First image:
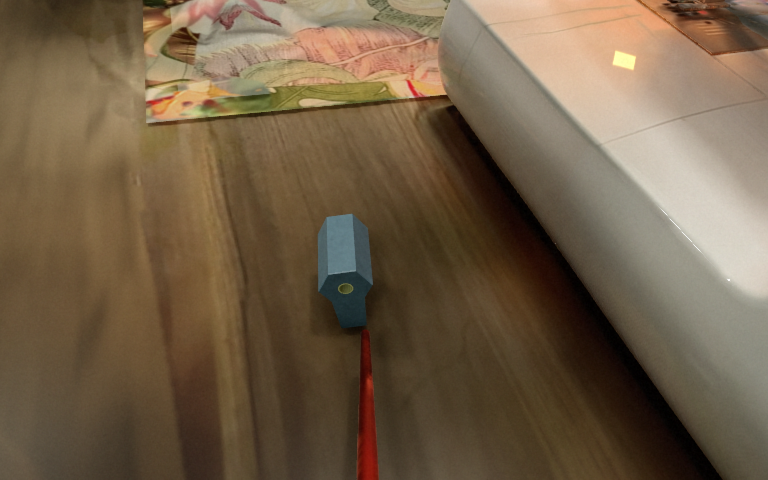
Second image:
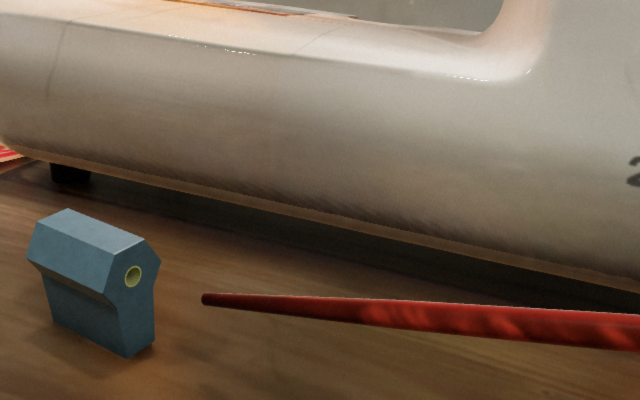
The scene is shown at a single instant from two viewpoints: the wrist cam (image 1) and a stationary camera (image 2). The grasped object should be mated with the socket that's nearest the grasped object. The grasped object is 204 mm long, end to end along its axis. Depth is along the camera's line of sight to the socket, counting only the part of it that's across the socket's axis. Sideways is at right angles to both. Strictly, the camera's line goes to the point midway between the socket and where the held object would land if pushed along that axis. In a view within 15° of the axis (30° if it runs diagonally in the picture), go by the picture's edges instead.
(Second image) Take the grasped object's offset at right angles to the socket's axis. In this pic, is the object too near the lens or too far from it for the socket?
Too far

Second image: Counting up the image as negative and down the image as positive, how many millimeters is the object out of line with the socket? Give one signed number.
-2.0 mm

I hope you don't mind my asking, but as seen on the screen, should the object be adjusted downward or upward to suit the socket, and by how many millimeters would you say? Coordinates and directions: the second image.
Downward, 2.0 mm

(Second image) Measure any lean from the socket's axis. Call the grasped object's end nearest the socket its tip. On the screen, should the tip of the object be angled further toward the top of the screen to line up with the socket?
Yes

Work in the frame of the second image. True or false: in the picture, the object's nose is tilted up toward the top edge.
False

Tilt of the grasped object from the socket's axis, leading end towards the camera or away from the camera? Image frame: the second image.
Away

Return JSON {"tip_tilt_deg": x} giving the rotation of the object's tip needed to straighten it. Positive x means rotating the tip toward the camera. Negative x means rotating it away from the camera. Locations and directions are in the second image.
{"tip_tilt_deg": 13}
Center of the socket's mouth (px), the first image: (345, 288)
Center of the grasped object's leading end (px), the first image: (365, 332)
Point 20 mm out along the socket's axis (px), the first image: (347, 328)
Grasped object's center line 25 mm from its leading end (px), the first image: (365, 374)
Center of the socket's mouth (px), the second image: (133, 276)
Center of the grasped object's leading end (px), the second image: (203, 298)
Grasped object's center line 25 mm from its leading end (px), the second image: (271, 304)
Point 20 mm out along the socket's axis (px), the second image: (186, 299)
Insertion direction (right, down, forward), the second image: [-0.82, -0.25, 0.51]
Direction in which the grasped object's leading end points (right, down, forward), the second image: [-0.77, 0.02, 0.63]
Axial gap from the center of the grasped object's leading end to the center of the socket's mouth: 20.3 mm
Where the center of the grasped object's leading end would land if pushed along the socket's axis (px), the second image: (150, 276)
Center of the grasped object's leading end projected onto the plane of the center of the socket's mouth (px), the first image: (362, 291)

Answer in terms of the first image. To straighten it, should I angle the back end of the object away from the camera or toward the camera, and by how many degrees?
Away from the camera, 17 degrees

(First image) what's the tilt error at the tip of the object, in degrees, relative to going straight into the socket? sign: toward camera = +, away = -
-17°
